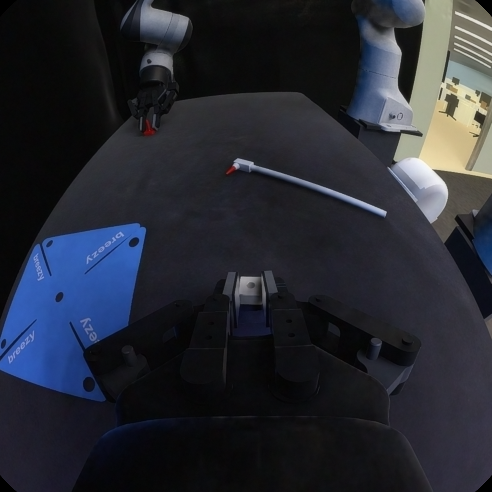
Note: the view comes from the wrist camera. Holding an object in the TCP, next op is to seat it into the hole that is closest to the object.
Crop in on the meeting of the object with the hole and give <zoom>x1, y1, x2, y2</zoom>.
<zoom>200, 250, 300, 350</zoom>
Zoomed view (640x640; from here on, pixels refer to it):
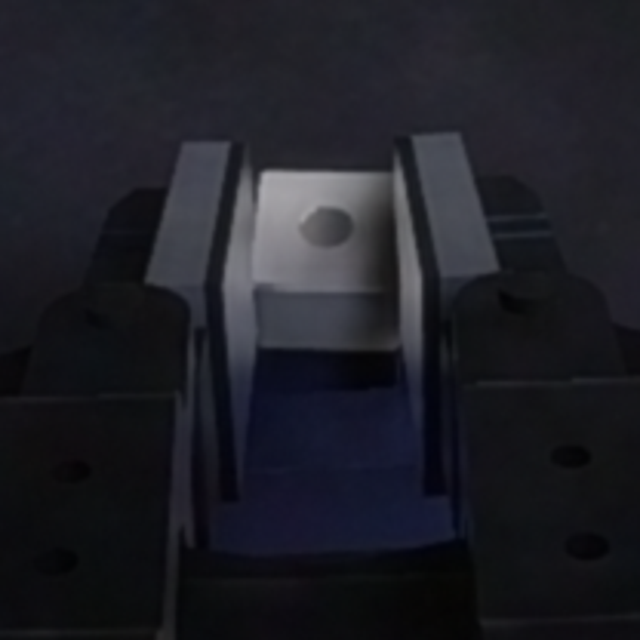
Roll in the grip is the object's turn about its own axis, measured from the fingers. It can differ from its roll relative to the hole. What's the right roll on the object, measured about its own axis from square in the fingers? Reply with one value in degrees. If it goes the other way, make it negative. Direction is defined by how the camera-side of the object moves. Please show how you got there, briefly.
Across its leading end, its midline runs from (258, 290) to (404, 293)
Square in the fingers, that would run from (258, 294) to (403, 288)
So it's rolled about 4° left
Final answer: -4
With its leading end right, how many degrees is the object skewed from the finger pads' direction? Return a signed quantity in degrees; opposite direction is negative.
1
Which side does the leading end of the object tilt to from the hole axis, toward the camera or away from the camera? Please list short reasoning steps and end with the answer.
If it were straight, the object would be seen about 28° from end-on
It's seen about 36° from end-on
Its top leans 36 - 28 = 8° away from the camera, so its leading end points toward the camera
Final answer: toward
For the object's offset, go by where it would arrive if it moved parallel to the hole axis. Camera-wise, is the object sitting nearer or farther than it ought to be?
farther
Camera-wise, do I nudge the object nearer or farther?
nearer
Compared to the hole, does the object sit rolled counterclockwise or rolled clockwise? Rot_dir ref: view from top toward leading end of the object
clockwise
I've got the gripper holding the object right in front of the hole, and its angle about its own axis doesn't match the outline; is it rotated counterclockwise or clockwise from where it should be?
It's rotated 6° clockwise from where it should be.
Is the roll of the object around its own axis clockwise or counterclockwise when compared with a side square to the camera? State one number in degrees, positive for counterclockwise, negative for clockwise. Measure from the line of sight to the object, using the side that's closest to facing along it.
-6
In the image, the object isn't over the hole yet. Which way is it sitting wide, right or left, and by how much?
Right, 1.5 mm
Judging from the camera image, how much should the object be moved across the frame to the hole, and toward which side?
1.5 mm toward the left
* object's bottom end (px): (330, 291)
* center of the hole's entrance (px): (319, 322)
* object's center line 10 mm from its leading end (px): (327, 237)
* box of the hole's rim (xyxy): [242, 252, 401, 395]
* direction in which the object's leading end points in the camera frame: [0.06, 0.75, 0.66]
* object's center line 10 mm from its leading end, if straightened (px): (328, 248)
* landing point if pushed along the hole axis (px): (331, 301)
